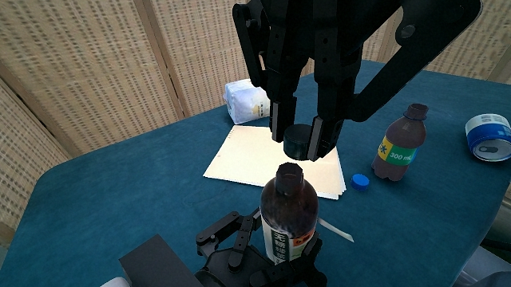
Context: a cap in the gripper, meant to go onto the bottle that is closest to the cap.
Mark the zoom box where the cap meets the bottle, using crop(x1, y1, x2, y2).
crop(240, 100, 340, 200)
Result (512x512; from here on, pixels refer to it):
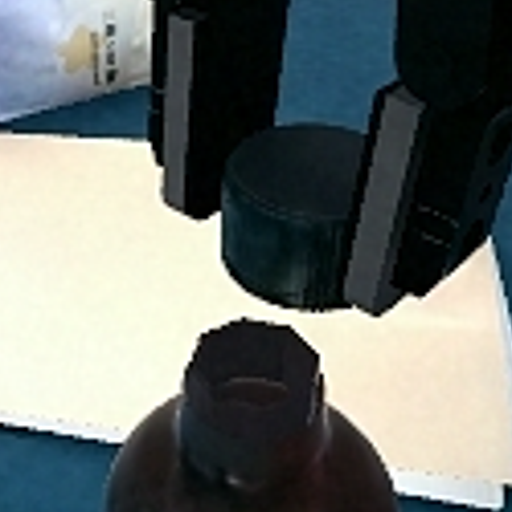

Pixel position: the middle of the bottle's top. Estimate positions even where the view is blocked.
[254, 361]

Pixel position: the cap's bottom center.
[306, 255]

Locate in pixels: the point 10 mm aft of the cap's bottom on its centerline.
[311, 209]

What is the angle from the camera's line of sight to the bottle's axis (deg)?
44°

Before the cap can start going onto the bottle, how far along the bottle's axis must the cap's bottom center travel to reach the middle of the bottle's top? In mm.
22.7 mm

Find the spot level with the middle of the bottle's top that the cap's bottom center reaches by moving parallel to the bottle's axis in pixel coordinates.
[298, 346]

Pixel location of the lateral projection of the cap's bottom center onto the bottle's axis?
[258, 270]

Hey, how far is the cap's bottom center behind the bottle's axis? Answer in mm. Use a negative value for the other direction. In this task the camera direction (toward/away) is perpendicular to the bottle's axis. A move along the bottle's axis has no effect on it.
5.1

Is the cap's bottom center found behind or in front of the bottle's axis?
behind

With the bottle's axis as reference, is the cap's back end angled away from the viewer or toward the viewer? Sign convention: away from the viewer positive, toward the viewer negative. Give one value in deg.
1

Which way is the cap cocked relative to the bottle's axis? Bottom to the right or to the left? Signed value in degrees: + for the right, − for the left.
-1
